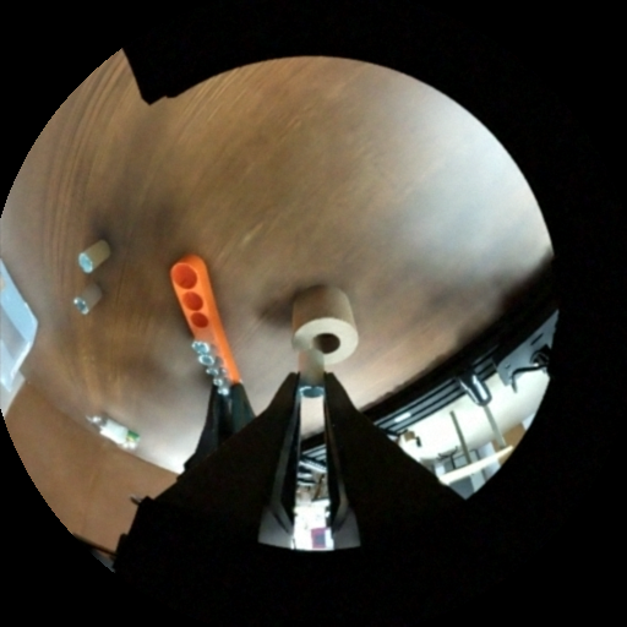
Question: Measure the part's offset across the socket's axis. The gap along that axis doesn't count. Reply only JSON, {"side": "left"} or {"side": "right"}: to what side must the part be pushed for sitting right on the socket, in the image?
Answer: {"side": "right"}
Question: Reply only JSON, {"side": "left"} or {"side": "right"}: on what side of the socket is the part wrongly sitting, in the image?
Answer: {"side": "left"}
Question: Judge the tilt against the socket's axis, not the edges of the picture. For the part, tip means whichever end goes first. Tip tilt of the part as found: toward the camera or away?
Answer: As found, the tip is tilted 6° toward the camera.
